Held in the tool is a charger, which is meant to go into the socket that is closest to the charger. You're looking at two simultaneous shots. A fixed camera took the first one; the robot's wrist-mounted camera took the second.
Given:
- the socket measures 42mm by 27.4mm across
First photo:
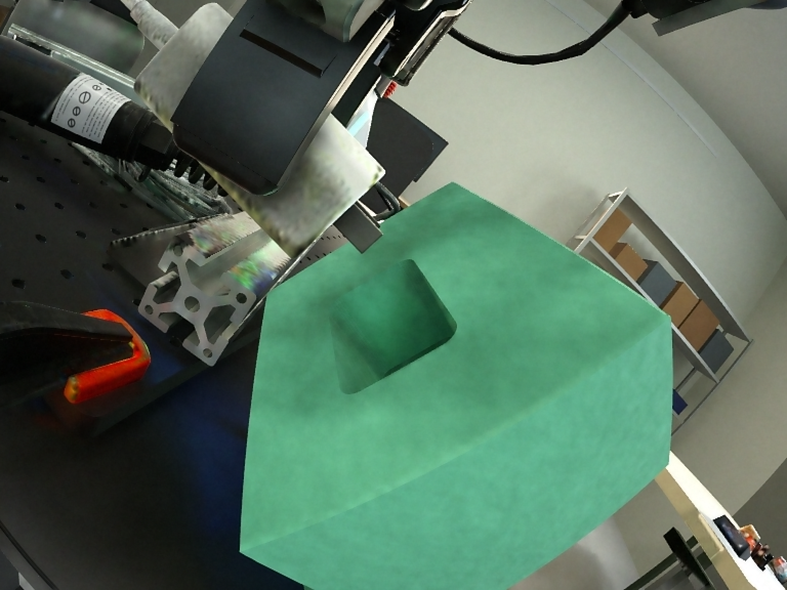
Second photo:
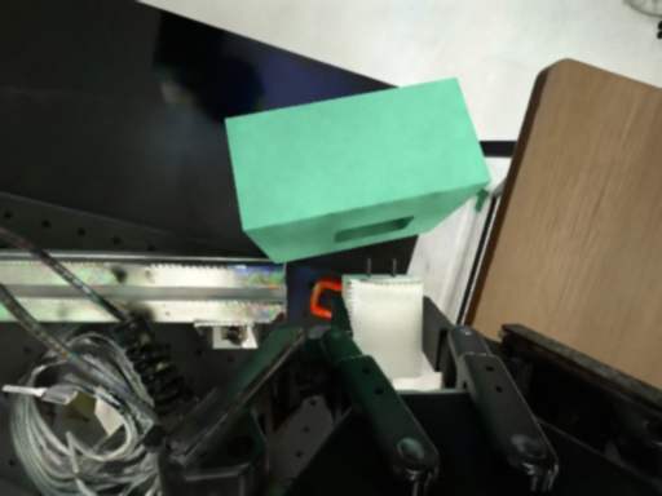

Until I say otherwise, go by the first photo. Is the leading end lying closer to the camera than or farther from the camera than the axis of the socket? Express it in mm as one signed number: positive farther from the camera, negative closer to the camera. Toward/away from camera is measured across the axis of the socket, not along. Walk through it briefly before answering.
The first photo: leading end at [372, 239], socket at [381, 316]
The second photo: leading end at [381, 258], socket at [372, 230]
Let g be the gap along the axis, d the offset away from the first photo's camera, and s the offset to the right in the first photo
s ≈ 7.6 mm
In the first photo it looks 15.0 mm out along the axis: 0.87 g + 0.5 d - 0.02 s = 15.0
In the second photo it looks 0.6 mm across the axis (right is positive): -0.99 d + 0.13 s = 0.6
Solving: g = 17.2 mm, d = 0.4 mm
So: 0.4

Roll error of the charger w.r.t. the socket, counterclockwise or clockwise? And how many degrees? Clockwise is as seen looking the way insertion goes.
1 degree clockwise

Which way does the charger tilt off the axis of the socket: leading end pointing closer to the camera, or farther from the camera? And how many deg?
13 degrees closer

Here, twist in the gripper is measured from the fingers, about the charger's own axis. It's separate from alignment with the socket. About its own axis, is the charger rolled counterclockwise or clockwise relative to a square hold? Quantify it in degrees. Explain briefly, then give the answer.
Across its leading end, its midline runs from [362, 248] to [382, 229]
Square in the fingers, that would run from [362, 248] to [382, 229]
So it's rolled about 0°
So: 0 degrees

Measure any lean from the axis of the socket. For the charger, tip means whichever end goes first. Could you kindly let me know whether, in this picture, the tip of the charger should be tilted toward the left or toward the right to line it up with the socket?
The tip should be tilted toward the left.
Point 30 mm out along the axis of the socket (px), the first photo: [311, 210]
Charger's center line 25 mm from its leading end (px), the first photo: [292, 155]
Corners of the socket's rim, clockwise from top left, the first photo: [327, 304], [410, 255], [463, 332], [340, 402]
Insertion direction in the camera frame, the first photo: [0.47, 0.74, 0.48]
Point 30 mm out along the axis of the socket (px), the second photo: [386, 284]
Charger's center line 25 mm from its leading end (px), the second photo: [380, 308]
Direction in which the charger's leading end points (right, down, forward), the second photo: [0.01, -1.00, 0.00]
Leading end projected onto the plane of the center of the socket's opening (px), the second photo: [372, 226]
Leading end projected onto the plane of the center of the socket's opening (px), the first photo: [408, 298]
